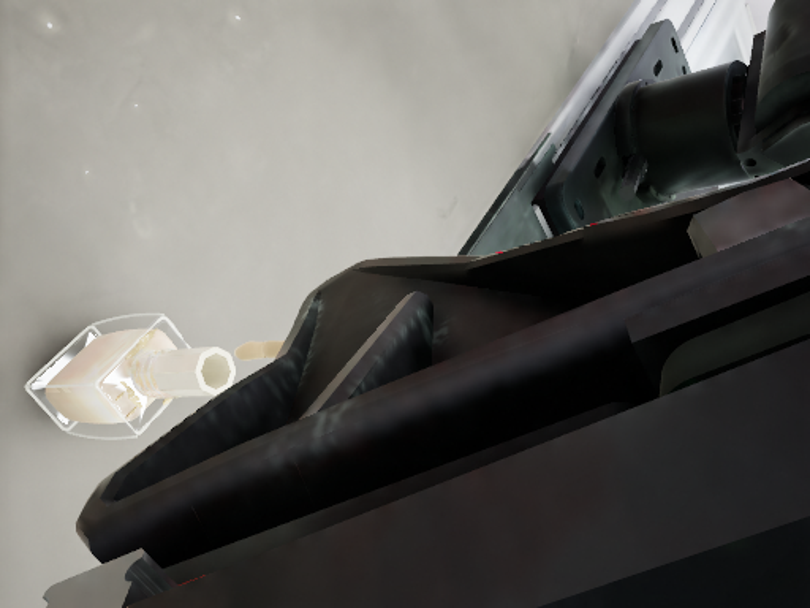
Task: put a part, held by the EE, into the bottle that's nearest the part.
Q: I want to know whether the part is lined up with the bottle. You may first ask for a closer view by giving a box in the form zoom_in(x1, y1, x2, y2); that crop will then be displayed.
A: zoom_in(100, 210, 320, 430)
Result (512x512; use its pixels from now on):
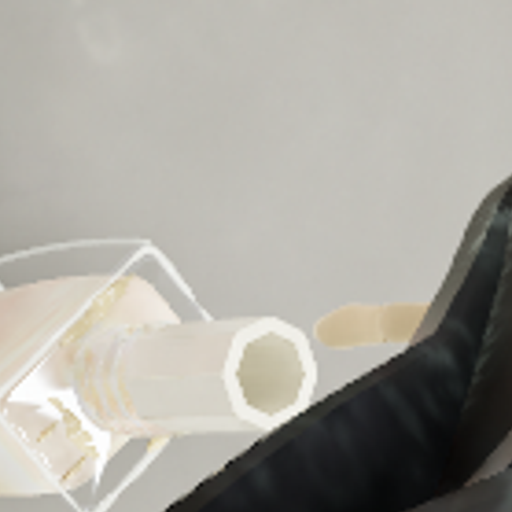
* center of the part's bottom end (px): x=323, y=328
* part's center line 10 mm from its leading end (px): x=392, y=323
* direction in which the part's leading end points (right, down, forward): [-0.73, 0.08, 0.68]
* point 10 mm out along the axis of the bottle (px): x=334, y=370
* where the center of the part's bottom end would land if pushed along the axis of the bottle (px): x=200, y=336

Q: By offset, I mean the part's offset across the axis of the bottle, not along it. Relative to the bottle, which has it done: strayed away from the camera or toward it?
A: toward

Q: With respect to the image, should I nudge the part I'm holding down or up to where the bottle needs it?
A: down
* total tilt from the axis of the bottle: 2°
